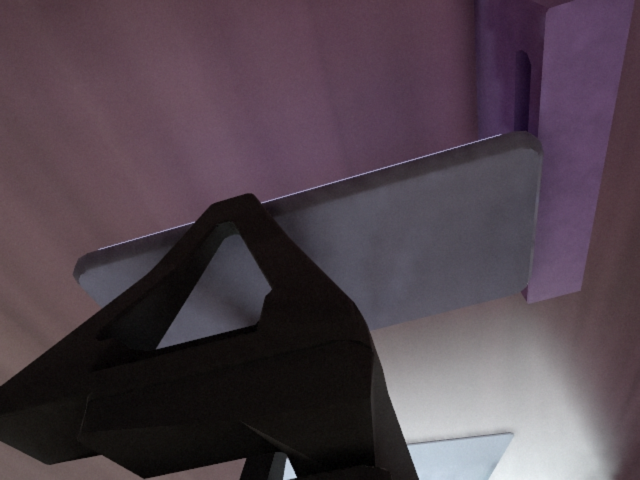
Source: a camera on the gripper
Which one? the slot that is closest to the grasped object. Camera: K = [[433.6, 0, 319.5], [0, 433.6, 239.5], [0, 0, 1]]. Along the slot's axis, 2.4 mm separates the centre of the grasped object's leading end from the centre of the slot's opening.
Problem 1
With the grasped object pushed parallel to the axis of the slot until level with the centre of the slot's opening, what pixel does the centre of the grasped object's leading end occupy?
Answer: (541, 217)

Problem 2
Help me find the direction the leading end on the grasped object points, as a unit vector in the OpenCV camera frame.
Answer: [0.96, -0.26, -0.09]

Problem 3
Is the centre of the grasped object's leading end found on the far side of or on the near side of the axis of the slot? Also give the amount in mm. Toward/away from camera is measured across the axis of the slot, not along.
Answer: 3.3 mm to the near side

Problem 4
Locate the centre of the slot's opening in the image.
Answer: (519, 156)

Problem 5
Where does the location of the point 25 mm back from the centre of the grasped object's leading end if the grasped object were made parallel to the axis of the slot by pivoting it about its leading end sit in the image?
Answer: (462, 238)

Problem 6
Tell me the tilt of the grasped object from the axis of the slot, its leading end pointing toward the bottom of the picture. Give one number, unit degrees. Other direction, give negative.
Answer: 0

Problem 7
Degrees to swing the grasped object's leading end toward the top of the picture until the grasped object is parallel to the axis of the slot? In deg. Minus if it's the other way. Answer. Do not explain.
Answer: 0

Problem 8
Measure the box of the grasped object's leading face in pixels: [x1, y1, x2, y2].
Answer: [524, 131, 547, 286]

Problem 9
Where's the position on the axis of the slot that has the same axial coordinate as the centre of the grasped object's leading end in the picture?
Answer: (513, 158)

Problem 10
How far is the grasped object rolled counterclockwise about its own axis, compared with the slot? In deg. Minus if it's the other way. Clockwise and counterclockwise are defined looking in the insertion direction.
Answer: -2

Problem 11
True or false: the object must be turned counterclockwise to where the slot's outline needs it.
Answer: True

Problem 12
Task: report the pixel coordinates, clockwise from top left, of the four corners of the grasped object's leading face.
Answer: (536, 131), (547, 142), (532, 286), (524, 274)

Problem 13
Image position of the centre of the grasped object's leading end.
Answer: (534, 218)
